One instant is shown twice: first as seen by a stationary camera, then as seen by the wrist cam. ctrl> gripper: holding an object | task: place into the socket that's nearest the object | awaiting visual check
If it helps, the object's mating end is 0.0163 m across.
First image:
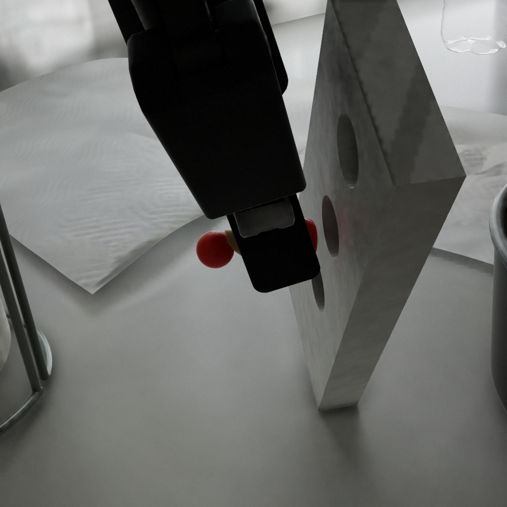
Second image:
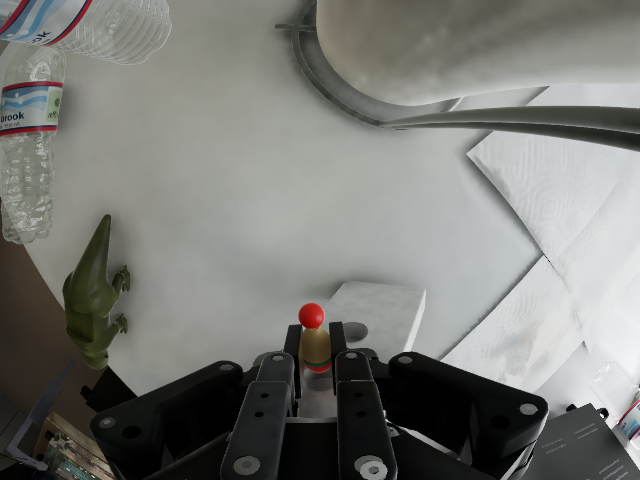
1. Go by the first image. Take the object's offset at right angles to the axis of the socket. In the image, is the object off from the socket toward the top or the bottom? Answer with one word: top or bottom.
bottom
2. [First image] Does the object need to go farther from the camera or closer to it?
Closer to the camera, by 1.6 mm.
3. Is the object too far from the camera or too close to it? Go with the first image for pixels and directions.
Too far from the camera, by 1.6 mm.
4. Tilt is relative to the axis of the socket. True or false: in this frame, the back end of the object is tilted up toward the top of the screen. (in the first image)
True
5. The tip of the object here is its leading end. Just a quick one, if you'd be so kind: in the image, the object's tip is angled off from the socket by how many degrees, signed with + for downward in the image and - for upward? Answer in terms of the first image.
+8°
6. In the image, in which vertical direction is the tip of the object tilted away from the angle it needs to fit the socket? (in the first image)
Down
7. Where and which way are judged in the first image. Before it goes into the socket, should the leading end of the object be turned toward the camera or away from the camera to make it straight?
toward
